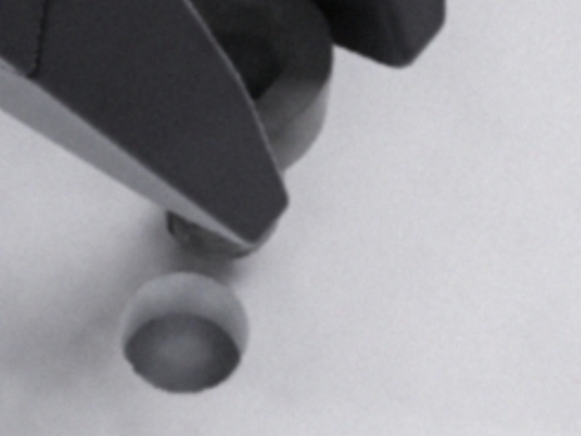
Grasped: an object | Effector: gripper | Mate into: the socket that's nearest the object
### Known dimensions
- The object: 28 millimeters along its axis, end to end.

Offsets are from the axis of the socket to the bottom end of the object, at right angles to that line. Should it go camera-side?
Yes.
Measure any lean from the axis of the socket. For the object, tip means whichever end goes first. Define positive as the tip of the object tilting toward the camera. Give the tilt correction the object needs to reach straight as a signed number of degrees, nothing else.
-2
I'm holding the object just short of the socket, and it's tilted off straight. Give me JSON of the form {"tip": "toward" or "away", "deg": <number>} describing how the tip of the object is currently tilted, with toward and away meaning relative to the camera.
{"tip": "toward", "deg": 2}
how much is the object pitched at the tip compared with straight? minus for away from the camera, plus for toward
+2°
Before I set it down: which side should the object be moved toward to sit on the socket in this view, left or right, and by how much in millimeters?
Left, 1.9 millimeters
